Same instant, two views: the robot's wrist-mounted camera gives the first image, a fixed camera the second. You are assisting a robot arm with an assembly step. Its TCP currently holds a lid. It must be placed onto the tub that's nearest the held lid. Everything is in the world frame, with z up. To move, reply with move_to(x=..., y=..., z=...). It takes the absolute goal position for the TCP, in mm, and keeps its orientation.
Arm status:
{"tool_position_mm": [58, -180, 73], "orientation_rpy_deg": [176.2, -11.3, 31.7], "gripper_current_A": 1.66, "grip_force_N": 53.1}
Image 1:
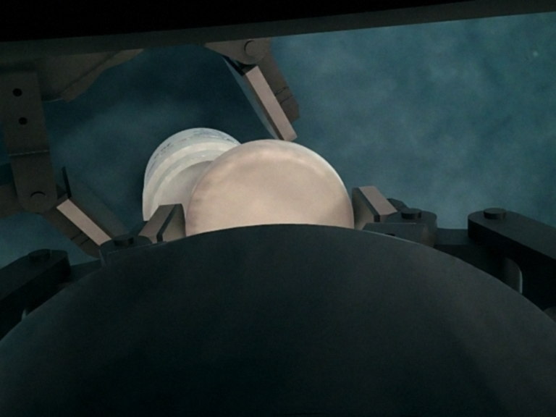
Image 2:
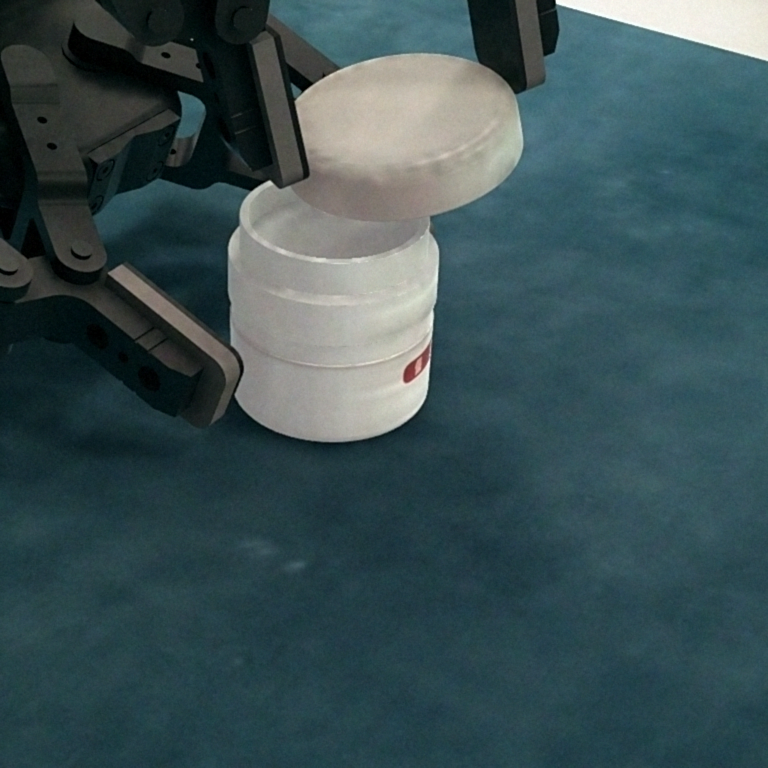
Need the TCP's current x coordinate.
58 mm
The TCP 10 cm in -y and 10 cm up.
move_to(x=58, y=-280, z=173)
